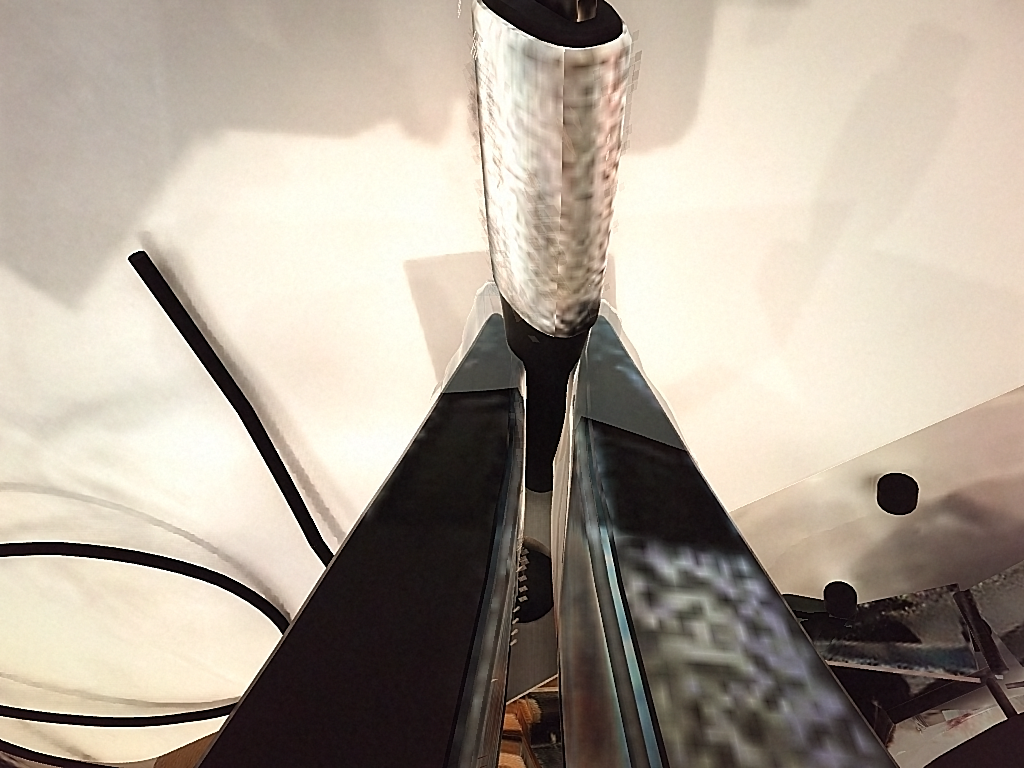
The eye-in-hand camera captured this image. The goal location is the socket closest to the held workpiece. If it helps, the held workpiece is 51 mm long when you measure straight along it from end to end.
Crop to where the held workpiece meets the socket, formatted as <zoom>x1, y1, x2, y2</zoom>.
<zoom>270, 220, 800, 750</zoom>
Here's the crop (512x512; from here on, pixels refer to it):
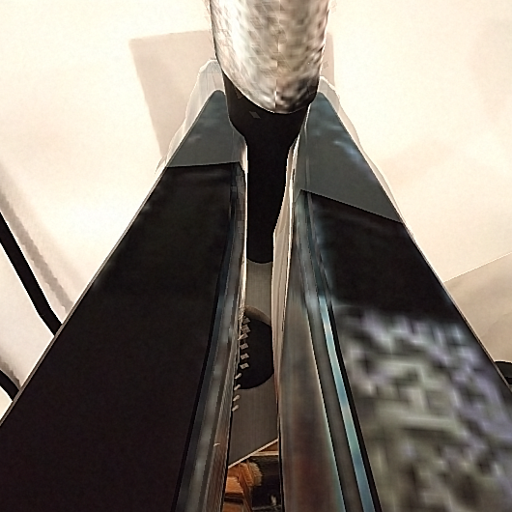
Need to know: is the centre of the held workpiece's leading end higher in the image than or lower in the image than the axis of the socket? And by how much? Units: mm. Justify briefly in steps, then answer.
Leading end at (261, 246), socket at (240, 345)
Gap along the axis ≈ 19.6 mm
Pushed straight in, it lands at (272, 283)
Its miss has a component of 62.0 px up in the image
Scale that way ≈ 7.73 px/mm
Offset = 62.0 / 7.73 = 8.0 mm
Final answer: higher, 8.0 mm
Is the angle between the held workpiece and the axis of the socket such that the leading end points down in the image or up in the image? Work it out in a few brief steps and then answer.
Leading end at (261, 246)
20 mm back along its center line: (263, 114)
If it were straight, that would be at (241, 180)
The difference has a component of 70.0 px up in the image
At about 11.7 px/mm, that's 70.0 / 11.7 = 6.0 mm
Its rear end leans asin(6.0 / 20) = 17° that way, so its leading end points down in the image
Final answer: down
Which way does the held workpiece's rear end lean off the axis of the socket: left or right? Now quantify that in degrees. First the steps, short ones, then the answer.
Leading end at (261, 246)
20 mm back along its center line: (263, 114)
If it were straight, that would be at (241, 180)
The difference has a component of 21.6 px right
At about 12.74 px/mm, that's 21.6 / 12.74 = 1.7 mm
Its rear end leans asin(1.7 / 20) = 5° that way, so its leading end points left
Final answer: right, 5 degrees
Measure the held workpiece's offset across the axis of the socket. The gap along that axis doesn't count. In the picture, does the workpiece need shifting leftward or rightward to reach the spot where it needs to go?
It needs shifting leftward.
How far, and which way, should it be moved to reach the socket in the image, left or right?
4.3 mm left
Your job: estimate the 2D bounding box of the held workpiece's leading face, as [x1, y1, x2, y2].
[240, 228, 283, 265]
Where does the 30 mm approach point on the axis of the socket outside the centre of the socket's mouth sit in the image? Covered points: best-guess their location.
(204, 308)
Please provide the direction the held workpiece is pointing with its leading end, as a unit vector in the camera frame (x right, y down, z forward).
[0.03, 0.64, 0.77]
